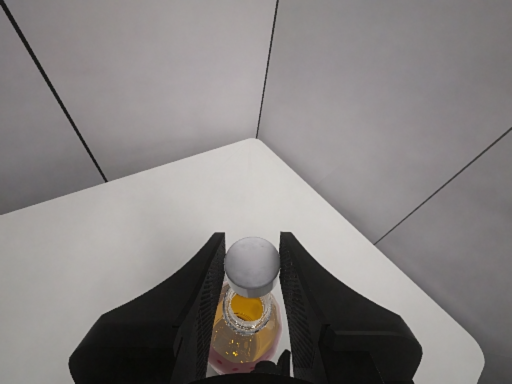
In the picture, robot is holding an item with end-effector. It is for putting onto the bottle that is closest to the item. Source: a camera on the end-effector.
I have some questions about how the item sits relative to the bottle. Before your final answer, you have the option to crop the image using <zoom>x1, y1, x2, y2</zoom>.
<zoom>180, 214, 350, 384</zoom>
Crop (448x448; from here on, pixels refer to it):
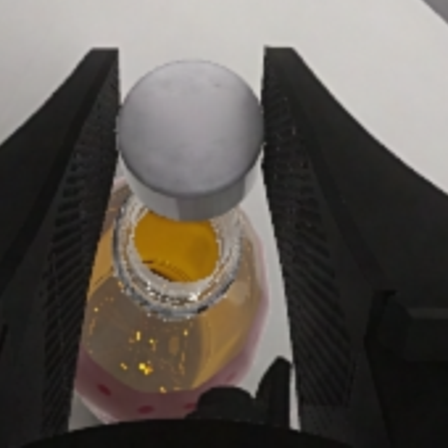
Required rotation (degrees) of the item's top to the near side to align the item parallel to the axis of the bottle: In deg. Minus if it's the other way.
2.7
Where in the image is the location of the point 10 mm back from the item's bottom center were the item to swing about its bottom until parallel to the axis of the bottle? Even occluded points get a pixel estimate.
[197, 130]
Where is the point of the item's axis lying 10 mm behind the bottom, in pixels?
[190, 126]
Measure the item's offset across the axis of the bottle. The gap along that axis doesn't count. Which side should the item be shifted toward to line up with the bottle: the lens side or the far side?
the lens side
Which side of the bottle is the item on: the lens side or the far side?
the far side
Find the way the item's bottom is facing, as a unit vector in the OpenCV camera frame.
[0.01, 0.73, 0.69]
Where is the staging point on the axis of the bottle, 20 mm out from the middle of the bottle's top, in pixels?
[195, 190]
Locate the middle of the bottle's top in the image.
[184, 220]
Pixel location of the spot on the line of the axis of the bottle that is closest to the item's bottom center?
[188, 210]
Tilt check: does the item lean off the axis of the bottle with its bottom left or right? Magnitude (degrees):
9.4° right
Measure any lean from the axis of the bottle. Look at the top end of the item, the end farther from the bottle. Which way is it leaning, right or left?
Left
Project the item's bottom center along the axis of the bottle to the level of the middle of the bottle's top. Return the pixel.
[188, 162]
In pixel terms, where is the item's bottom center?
[191, 149]
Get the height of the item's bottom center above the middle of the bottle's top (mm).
8
